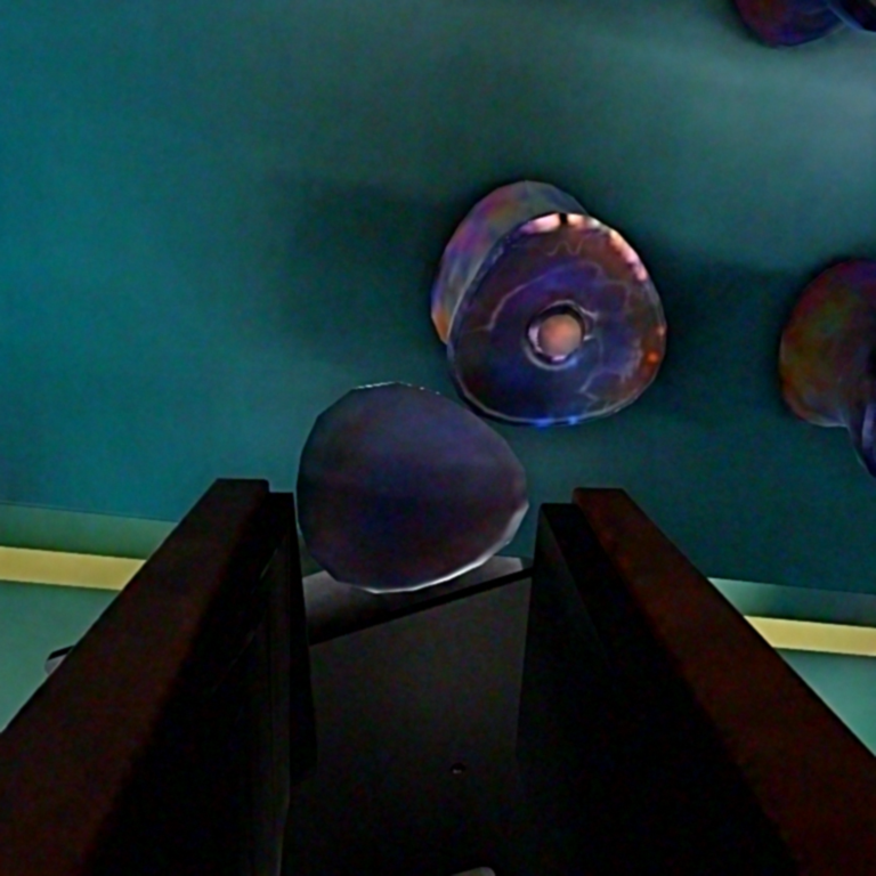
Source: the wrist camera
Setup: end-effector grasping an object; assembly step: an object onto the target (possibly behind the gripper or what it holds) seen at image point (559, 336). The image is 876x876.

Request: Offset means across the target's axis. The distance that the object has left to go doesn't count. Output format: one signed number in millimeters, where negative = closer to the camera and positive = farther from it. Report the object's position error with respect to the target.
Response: 2.5
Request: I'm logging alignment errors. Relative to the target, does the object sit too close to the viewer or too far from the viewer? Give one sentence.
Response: It sits too far from the viewer.
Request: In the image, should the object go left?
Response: No
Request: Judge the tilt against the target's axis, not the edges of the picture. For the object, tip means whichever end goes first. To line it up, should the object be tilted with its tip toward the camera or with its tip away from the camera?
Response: Tilt it 4° with its tip toward the camera.
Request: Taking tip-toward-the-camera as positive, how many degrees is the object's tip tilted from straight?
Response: -4 degrees
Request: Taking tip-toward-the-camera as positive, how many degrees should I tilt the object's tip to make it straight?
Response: 4 degrees
